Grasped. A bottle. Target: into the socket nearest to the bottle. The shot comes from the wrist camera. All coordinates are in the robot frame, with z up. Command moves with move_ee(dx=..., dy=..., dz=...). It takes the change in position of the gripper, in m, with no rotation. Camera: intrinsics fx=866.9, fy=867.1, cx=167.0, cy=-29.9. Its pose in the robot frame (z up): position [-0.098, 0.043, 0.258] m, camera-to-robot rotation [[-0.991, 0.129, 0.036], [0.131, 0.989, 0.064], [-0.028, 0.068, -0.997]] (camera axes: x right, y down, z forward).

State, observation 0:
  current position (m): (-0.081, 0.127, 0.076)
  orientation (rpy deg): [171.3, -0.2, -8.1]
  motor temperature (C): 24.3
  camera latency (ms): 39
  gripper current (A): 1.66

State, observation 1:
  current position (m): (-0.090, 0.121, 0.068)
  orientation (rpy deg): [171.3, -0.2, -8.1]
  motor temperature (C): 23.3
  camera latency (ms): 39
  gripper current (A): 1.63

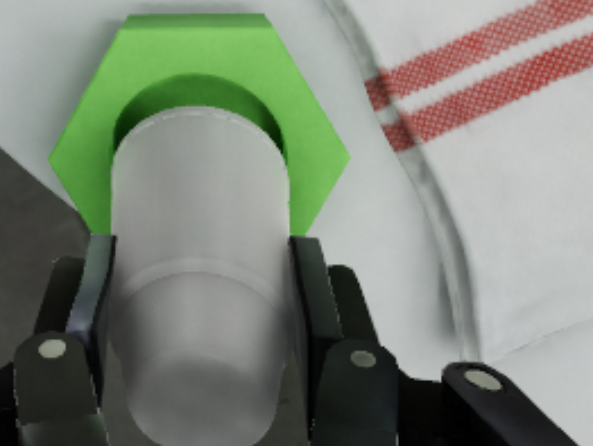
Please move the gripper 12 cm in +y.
move_ee(dx=0.000, dy=0.120, dz=0.000)
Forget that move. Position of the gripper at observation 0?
(-0.081, 0.127, 0.076)
